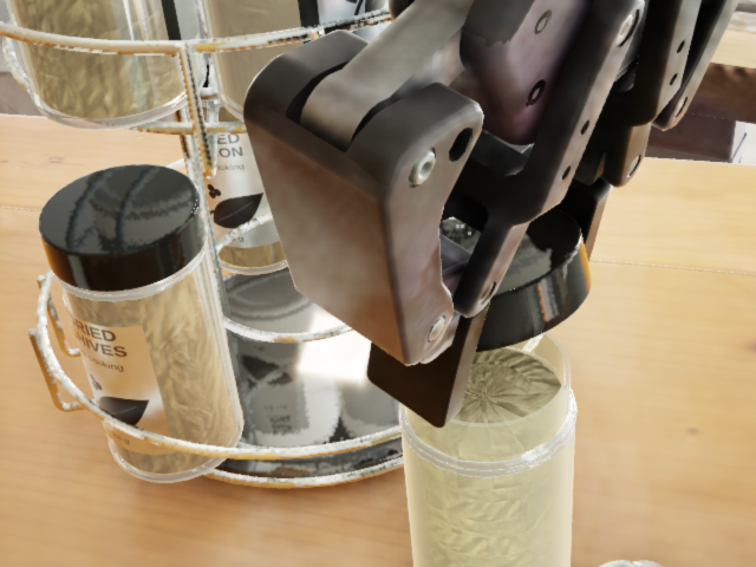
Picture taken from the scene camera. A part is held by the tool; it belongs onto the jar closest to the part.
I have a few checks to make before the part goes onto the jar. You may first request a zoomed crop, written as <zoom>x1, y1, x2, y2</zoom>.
<zoom>310, 150, 640, 480</zoom>
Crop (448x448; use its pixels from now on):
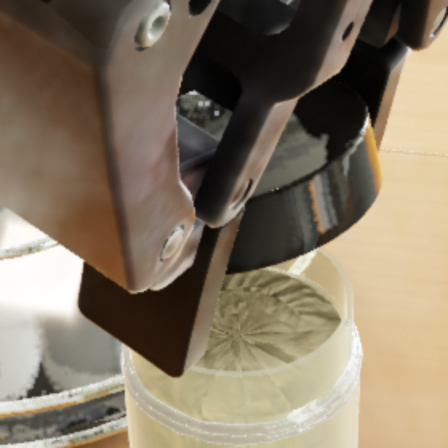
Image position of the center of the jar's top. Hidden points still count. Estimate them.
(238, 295)
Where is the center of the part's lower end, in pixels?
(247, 200)
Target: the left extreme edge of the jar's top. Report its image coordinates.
(124, 298)
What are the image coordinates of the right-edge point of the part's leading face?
(382, 172)
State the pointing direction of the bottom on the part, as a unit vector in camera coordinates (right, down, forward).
[0.27, 0.85, 0.45]
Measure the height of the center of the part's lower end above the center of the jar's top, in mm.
21.9 mm
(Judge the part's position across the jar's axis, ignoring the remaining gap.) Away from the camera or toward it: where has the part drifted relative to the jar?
Toward it
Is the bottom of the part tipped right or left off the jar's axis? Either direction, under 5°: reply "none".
Right
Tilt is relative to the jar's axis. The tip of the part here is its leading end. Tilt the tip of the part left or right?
Left
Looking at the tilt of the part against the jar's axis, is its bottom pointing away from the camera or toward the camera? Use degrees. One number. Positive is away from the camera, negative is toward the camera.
-9
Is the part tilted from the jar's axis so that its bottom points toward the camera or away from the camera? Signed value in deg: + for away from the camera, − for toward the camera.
-9
